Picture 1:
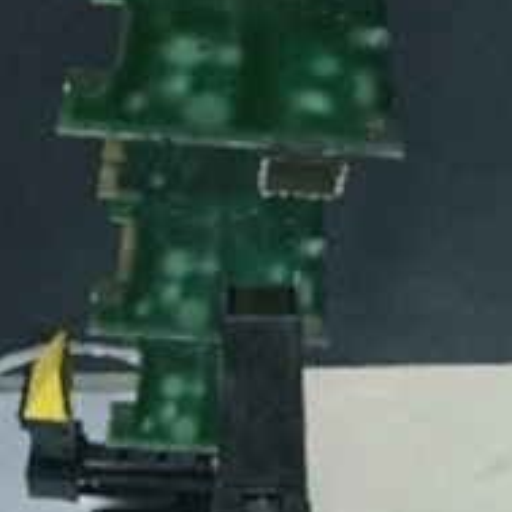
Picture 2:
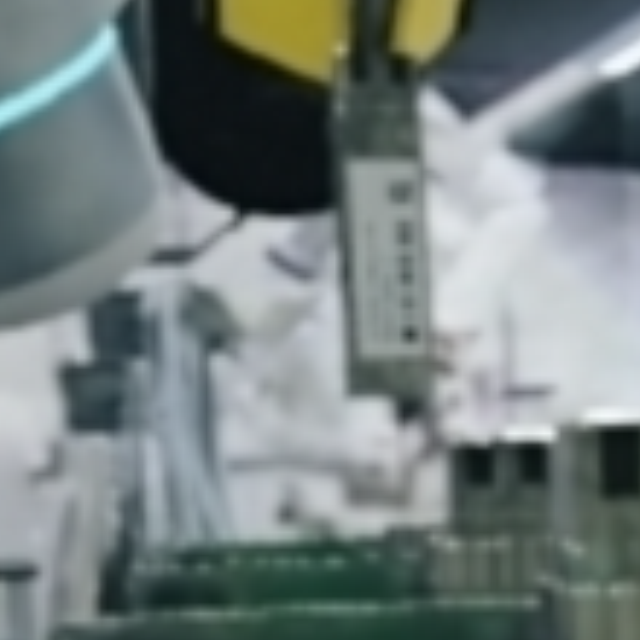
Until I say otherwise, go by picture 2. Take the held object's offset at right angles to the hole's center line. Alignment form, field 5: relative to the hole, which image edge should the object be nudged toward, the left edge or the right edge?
Right edge
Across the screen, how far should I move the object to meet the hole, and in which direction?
6.1 mm to the right
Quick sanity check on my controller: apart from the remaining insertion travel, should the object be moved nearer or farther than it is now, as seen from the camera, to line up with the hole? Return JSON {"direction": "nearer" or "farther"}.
{"direction": "farther"}
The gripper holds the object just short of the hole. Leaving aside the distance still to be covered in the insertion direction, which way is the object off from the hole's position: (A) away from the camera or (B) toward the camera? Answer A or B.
B
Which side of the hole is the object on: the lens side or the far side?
the lens side
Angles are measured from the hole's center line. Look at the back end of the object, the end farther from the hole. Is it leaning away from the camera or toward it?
Away
